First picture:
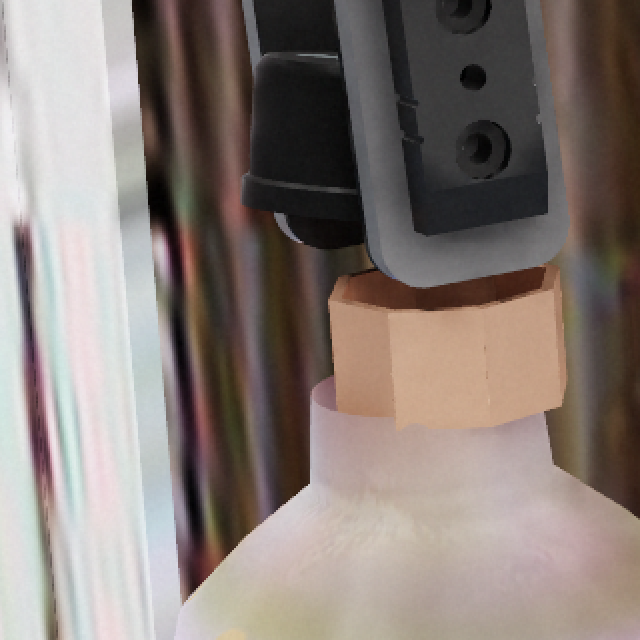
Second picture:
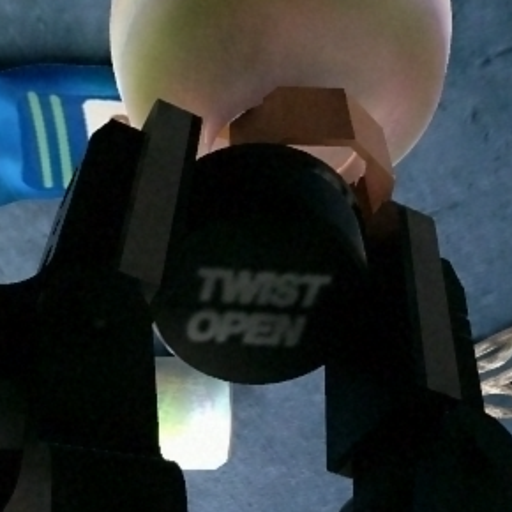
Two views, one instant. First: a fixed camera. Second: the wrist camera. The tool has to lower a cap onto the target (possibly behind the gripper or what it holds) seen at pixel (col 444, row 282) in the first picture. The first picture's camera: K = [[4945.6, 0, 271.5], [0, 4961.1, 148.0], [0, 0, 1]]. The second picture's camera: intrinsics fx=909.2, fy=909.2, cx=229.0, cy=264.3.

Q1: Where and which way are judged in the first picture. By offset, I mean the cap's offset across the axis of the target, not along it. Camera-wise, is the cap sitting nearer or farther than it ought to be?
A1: farther
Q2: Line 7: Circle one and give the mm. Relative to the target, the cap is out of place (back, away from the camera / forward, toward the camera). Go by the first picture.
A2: Back, away from the camera, 6 mm
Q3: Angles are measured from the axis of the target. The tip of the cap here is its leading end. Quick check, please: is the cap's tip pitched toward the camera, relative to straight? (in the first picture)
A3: Yes
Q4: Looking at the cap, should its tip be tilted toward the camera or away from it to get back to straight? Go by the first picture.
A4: away
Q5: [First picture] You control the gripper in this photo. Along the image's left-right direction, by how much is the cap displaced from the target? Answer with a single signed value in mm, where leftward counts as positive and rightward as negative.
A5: +6 mm
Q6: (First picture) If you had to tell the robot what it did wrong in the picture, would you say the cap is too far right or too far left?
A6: I'd say it's too far left.
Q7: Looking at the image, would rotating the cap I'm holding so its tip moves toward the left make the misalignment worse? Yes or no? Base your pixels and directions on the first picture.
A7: Yes
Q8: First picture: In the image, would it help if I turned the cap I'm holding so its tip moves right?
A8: Yes
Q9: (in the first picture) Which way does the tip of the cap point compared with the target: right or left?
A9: Left
